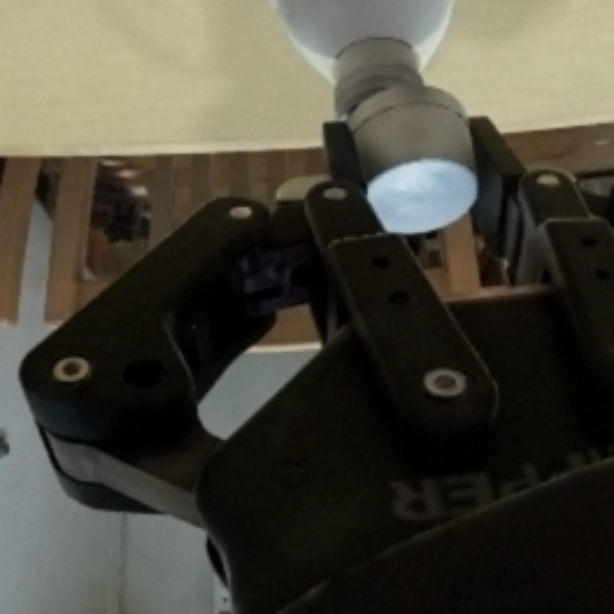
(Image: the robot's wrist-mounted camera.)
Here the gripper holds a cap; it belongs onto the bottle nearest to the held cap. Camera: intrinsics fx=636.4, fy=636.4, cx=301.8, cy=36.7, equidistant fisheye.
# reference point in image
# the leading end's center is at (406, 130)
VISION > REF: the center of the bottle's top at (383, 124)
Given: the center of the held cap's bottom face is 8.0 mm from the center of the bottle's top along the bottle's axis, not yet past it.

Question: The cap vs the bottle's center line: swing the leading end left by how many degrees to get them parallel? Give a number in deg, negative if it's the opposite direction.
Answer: -1.6
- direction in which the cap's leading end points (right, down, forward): [-0.02, -0.60, 0.80]
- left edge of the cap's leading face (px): (344, 141)
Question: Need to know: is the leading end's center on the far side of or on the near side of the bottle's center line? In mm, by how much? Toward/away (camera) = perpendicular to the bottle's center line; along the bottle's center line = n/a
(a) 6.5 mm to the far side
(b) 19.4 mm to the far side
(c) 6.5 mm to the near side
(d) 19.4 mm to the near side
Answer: c
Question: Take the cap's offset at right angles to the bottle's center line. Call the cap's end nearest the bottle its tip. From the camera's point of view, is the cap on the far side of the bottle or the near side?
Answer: The near side
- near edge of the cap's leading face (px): (400, 85)
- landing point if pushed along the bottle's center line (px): (402, 107)
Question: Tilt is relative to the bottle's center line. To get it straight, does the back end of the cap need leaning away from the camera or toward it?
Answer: Away from the camera
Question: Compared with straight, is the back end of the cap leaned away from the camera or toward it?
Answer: Toward the camera
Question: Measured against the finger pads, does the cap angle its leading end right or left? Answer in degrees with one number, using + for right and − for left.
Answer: 0.1
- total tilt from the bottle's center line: 8.4°
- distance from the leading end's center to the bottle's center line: 8.7 mm
